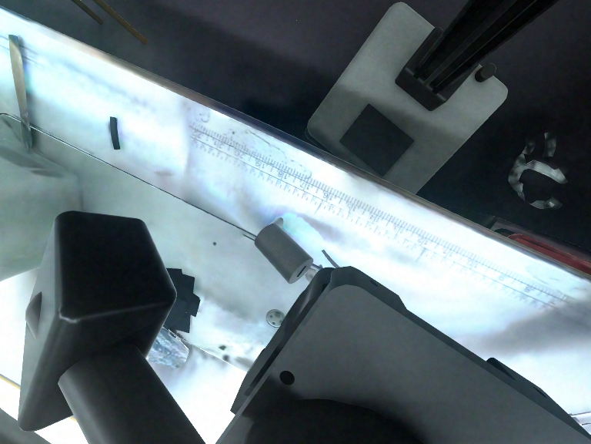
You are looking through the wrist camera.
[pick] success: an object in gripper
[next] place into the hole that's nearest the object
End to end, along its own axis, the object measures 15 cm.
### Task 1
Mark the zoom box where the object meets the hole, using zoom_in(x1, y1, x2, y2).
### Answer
zoom_in(250, 220, 350, 320)
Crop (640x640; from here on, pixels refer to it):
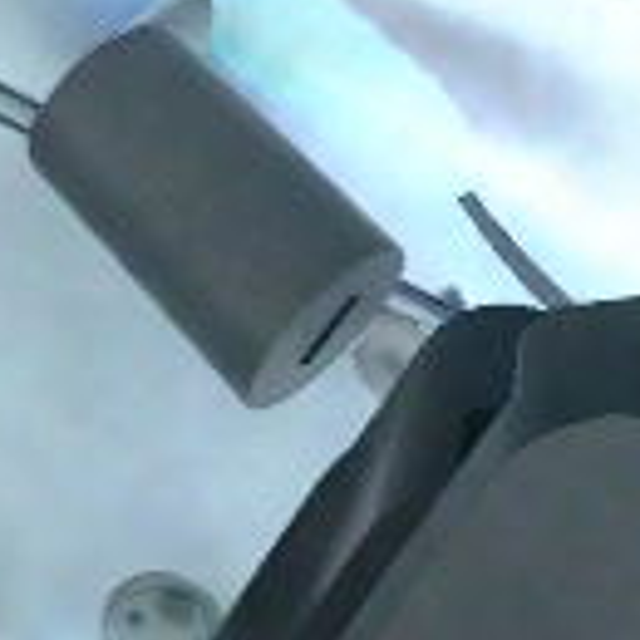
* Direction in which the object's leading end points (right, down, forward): [-0.66, -0.54, 0.52]
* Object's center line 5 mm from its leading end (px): [394, 357]
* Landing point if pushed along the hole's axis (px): [348, 310]
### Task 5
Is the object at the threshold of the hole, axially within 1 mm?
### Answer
No
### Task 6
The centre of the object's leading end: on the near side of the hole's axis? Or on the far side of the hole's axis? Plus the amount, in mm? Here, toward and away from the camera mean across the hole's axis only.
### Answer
Can't tell exactly from this view: probably between 8.0 mm to the near side and 3.0 mm to the far side. A closer look or another angle would help.
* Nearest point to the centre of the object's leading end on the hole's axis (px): [348, 351]
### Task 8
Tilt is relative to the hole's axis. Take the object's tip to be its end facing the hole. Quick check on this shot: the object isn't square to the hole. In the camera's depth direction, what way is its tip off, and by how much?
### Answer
Away from the camera, 6°
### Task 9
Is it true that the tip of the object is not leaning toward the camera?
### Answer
Yes
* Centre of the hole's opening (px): [329, 330]
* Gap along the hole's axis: 3.8 mm
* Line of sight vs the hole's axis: 75 degrees
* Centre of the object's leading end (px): [368, 331]
